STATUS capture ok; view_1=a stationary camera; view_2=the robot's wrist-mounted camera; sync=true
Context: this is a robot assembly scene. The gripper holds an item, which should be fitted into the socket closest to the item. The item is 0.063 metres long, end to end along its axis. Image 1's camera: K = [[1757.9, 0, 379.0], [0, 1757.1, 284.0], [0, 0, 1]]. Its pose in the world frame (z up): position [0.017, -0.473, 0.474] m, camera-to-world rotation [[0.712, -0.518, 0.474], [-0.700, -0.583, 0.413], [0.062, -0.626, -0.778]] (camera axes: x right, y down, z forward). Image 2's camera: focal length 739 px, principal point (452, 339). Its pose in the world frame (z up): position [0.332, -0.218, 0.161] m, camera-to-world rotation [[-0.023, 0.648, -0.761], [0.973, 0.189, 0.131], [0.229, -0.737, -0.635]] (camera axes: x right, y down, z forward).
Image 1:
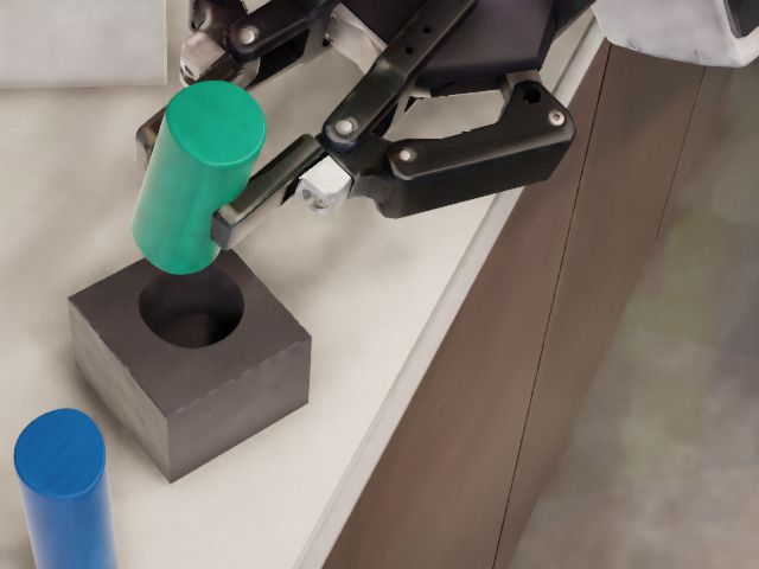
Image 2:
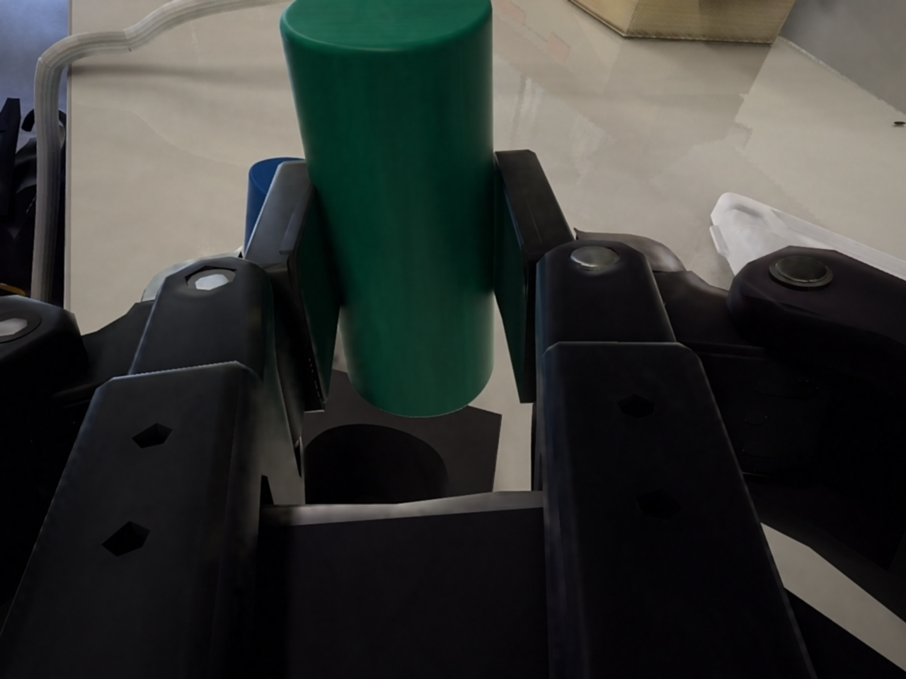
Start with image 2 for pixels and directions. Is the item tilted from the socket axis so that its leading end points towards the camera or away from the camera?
Away
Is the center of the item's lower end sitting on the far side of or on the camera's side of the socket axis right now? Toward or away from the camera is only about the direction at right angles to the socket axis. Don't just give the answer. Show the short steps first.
Image 2: leading end at (422, 363), socket at (375, 481)
Image 1: leading end at (176, 234), socket at (191, 305)
Let g be the gap along the axis, d the offset away from image 2's camera, and s the offset to the right in image 2
s ≈ 2.9 mm
In image 2 it looks 22.7 mm out along the axis: 0.62 g + 0.78 d - 0.01 s = 22.7
In image 1 it looks 21.5 mm out along the axis: 0.62 g - 0.42 d + 0.66 s = 21.5
Solving: g = 33.4 mm, d = 2.6 mm
So: Far side
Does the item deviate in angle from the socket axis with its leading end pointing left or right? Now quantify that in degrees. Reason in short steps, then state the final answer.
Leading end at (422, 363)
50 mm back along its center line: (396, 103)
If it were straight, that would be at (494, 109)
The difference has a component of 95.5 px left
At about 7.16 px/mm, that's 95.5 / 7.16 = 13.3 mm
Its top leans asin(13.3 / 50) = 15° that way, so its leading end points right
So: 15° right
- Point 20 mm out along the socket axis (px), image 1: (190, 265)
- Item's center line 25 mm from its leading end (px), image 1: (191, 192)
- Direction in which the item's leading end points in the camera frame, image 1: [-0.27, 0.46, 0.85]
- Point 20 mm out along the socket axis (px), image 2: (391, 417)
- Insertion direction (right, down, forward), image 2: [-0.23, 0.74, 0.64]
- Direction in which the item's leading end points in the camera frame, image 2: [0.04, 0.74, 0.67]
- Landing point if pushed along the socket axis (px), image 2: (390, 475)
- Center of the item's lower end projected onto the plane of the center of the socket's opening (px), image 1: (179, 303)
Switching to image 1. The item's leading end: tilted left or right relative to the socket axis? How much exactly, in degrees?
11° left
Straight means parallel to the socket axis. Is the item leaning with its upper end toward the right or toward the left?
Its upper end is leaning toward the right.
